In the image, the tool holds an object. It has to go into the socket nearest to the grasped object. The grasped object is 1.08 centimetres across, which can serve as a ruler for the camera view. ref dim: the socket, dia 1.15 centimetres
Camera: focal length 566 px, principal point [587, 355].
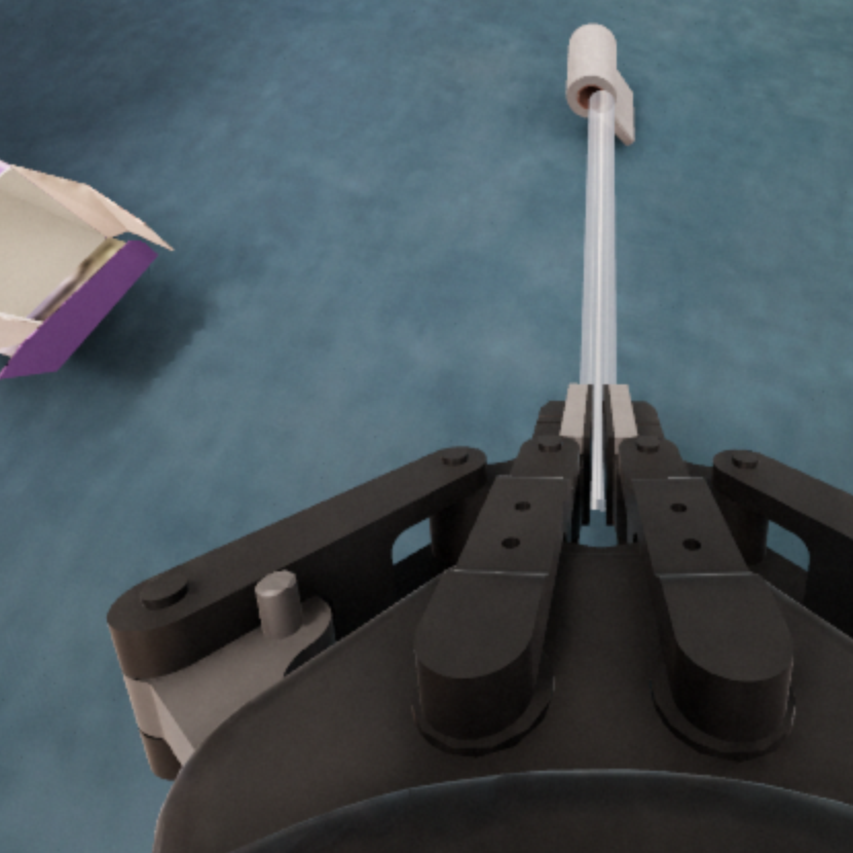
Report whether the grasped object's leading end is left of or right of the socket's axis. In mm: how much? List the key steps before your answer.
Leading end at [601, 102], socket at [591, 97]
Gap along the axis ≈ 2.3 mm
Pushed straight in, it lands at [601, 98]
Its miss has a component of 10.3 px right
Scale that way ≈ 2.27 px/mm
Offset = 10.3 / 2.27 = 4.5 mm
So: Right, 4.5 mm
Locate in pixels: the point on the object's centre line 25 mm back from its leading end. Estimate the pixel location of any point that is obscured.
[601, 137]
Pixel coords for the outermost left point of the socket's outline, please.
[578, 97]
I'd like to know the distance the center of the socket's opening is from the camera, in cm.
27.4 cm
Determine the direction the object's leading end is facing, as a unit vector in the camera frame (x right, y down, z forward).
[0.02, -0.84, 0.55]
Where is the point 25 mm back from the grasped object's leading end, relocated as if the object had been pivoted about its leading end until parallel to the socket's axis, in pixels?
[601, 142]
